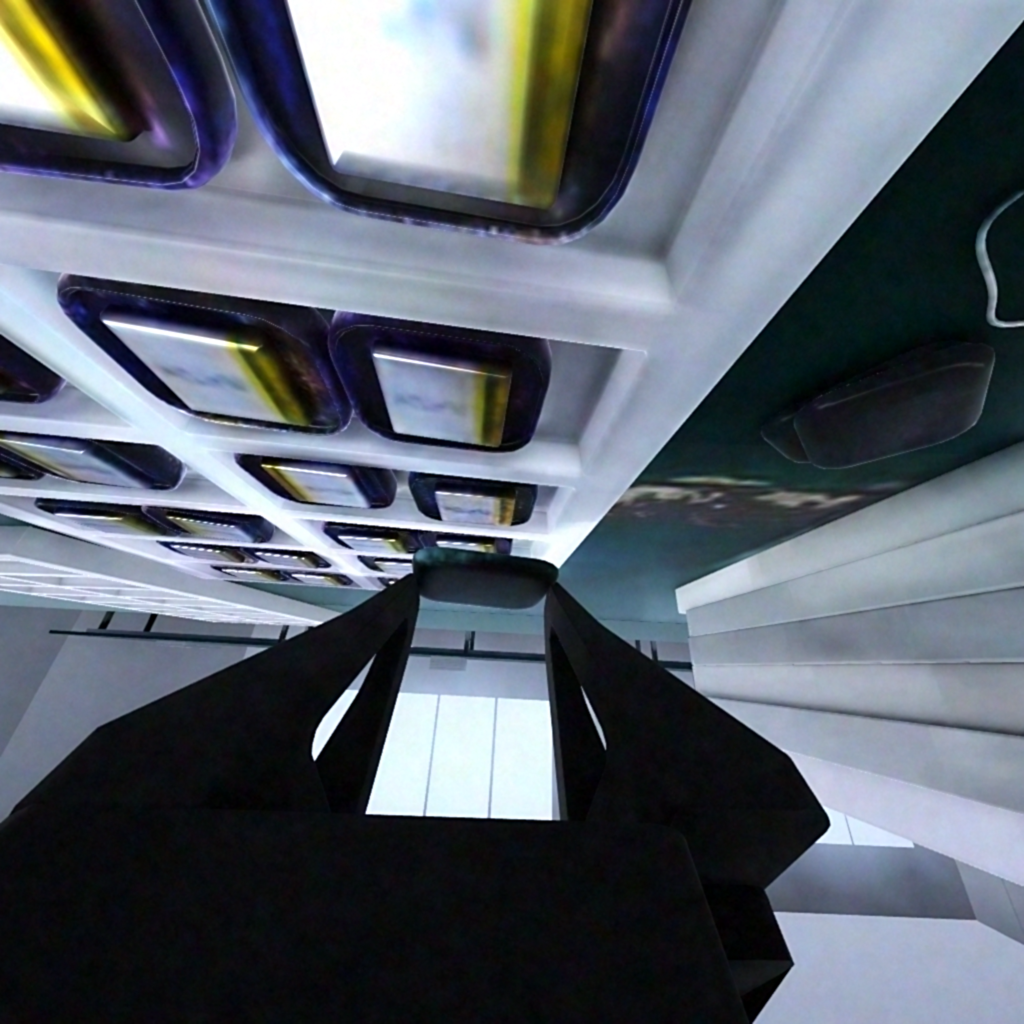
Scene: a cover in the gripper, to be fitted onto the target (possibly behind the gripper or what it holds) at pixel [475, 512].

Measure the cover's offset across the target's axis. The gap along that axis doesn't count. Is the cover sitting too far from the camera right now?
No
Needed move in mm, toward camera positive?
-7.2 mm
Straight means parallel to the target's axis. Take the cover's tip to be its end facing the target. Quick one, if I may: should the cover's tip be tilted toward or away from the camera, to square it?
Toward
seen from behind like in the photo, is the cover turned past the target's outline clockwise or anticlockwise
clockwise
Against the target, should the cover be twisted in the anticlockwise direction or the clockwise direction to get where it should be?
anticlockwise
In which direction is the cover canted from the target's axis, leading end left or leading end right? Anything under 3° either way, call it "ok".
ok
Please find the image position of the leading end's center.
(483, 579)
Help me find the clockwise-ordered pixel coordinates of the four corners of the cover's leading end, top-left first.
(411, 542), (568, 562), (534, 605), (413, 592)
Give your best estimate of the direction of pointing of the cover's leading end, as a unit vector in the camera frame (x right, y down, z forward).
[0.03, -0.82, 0.57]
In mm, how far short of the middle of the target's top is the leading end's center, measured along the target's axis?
27.4 mm
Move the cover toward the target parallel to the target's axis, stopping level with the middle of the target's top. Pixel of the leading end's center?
(489, 505)
